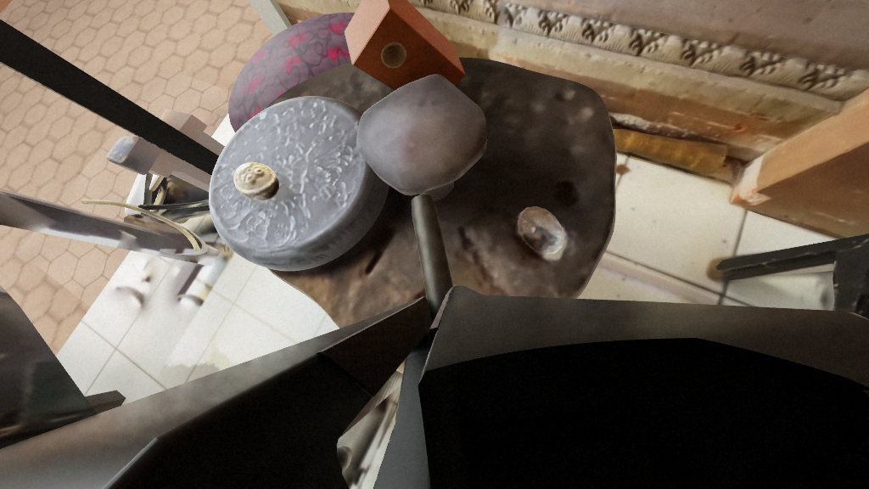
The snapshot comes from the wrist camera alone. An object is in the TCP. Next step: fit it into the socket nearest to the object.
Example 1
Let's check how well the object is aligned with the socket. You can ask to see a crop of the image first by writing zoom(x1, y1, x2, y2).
zoom(220, 0, 550, 330)
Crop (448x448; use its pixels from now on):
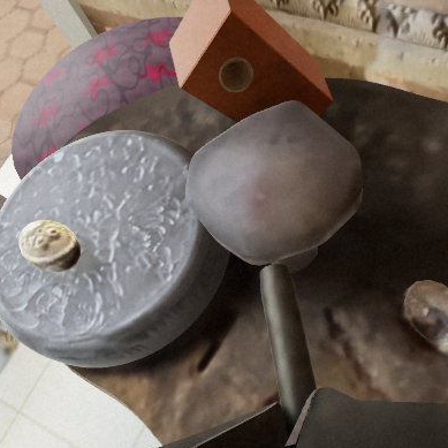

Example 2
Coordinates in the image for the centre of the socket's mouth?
(236, 75)

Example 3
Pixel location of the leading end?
(274, 271)

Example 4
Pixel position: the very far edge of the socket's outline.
(240, 89)

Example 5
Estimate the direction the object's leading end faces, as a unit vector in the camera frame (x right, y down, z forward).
[-0.19, -0.92, 0.34]

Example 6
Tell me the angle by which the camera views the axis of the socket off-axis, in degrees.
37

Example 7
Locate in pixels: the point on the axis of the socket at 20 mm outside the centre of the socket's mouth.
(249, 118)

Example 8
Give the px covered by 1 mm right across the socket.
2.9

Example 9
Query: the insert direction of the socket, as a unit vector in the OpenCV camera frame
[-0.26, -0.92, 0.29]

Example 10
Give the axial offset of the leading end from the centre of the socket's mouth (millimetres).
77

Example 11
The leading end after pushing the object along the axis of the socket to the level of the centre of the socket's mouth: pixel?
(219, 80)

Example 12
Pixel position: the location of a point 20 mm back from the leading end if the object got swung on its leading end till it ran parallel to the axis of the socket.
(292, 335)

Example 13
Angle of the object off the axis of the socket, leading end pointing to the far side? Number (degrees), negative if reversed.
3

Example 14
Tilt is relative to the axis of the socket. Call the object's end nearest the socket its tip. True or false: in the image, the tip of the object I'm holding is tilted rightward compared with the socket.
True
